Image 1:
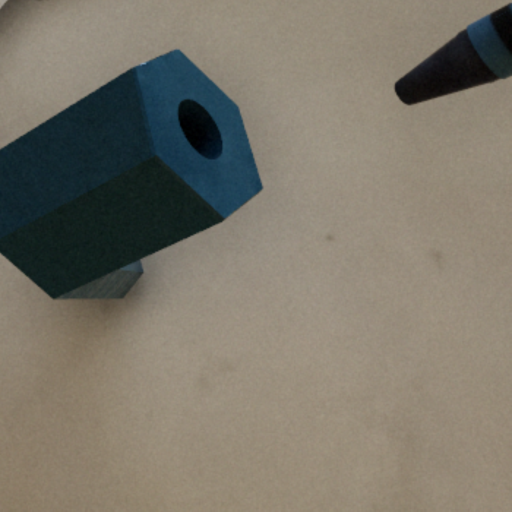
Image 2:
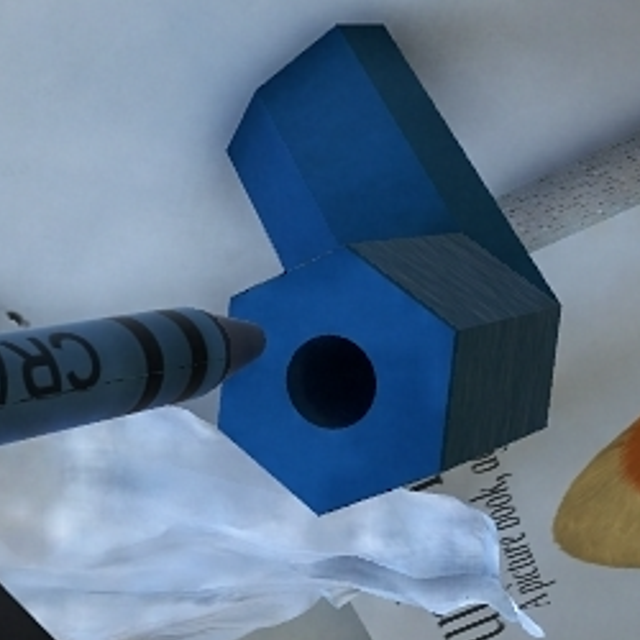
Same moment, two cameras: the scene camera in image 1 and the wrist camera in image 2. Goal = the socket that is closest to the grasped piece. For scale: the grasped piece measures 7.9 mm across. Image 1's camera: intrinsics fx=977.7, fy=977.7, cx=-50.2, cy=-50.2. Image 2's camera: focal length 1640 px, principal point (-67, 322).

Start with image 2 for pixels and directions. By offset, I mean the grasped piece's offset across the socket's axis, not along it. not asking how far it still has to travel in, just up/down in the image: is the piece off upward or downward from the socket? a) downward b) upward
b

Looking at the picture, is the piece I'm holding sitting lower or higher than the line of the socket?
higher

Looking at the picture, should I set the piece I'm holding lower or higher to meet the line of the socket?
lower

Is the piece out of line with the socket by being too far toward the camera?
Yes

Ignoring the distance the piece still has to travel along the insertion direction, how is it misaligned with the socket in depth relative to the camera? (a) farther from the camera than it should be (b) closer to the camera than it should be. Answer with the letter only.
b

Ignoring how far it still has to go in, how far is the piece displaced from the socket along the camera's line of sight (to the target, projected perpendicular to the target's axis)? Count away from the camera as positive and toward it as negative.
-6.3 mm
